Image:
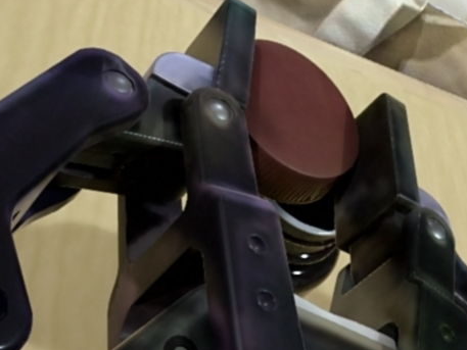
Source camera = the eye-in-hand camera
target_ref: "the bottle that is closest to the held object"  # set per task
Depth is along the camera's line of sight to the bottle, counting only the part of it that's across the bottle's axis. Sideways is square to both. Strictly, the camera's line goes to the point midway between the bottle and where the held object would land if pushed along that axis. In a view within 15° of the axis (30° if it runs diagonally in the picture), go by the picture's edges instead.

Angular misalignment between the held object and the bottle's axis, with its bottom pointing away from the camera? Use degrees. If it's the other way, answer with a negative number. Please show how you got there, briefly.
Bottom at (269, 129)
10 mm back along its center line: (293, 106)
If it were straight, that would be at (288, 104)
The difference has a component of 1.8 px away from the camera
At about 2.69 px/mm, that's 1.8 / 2.69 = 0.7 mm
Its top leans asin(0.7 / 10) = 4° that way, so its bottom points toward the camera
=> -4
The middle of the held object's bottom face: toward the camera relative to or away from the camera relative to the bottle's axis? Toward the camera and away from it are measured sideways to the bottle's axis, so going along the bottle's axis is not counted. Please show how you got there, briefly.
Bottom at (269, 129), bottle at (310, 181)
Gap along the axis ≈ 25.6 mm
Pushed straight on, it lands at (225, 186)
Its miss has a component of 57.8 px toward the camera
Scale that way ≈ 2.59 px/mm
Offset = 57.8 / 2.59 = 22.3 mm
=> Toward
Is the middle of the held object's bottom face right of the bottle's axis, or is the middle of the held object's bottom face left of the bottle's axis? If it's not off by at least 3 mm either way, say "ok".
Left
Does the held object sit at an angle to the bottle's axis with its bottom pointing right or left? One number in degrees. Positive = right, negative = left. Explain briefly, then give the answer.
Bottom at (269, 129)
10 mm back along its center line: (293, 106)
If it were straight, that would be at (288, 104)
The difference has a component of 5.3 px right
At about 4.21 px/mm, that's 5.3 / 4.21 = 1.3 mm
Its top leans asin(1.3 / 10) = 7° that way, so its bottom points left
=> -7
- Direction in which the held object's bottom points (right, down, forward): [-0.63, 0.58, 0.51]
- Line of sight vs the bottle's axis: 47 deg
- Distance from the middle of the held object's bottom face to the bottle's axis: 28.1 mm
